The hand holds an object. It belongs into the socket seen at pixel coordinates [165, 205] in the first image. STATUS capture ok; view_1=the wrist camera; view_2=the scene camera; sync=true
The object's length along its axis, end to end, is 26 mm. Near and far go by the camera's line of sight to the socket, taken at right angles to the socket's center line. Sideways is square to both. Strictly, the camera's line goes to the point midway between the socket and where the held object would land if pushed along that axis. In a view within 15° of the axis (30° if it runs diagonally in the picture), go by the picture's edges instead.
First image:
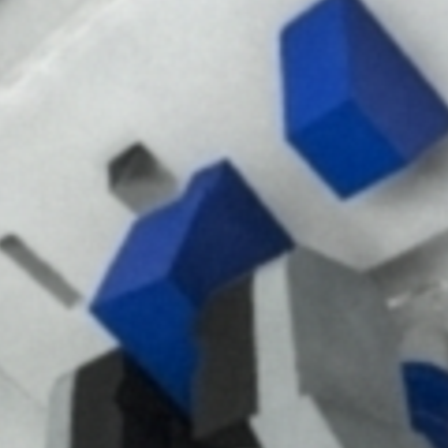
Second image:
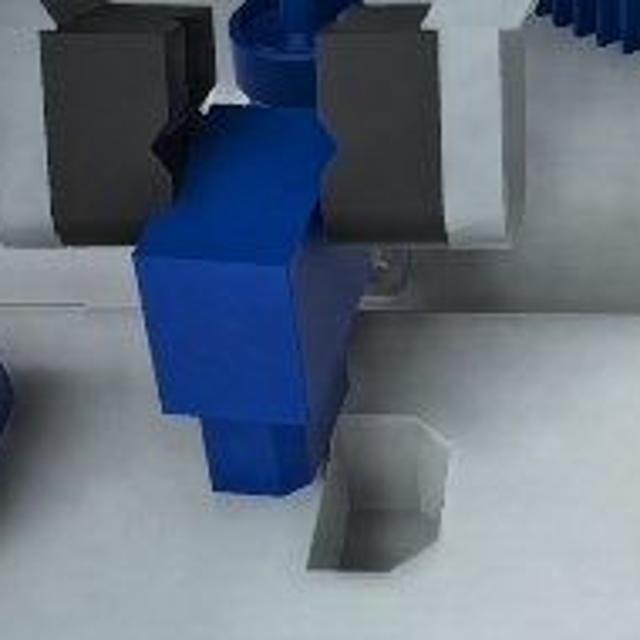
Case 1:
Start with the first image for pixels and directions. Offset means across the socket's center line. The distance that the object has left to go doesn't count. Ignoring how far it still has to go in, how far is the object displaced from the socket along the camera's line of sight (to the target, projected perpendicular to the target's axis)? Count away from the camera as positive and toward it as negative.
-5 mm
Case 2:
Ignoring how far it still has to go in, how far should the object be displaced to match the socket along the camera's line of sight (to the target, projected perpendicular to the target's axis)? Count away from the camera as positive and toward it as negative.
+5 mm
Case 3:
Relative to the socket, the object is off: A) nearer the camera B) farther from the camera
A
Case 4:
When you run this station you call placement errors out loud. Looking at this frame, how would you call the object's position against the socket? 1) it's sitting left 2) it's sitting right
2
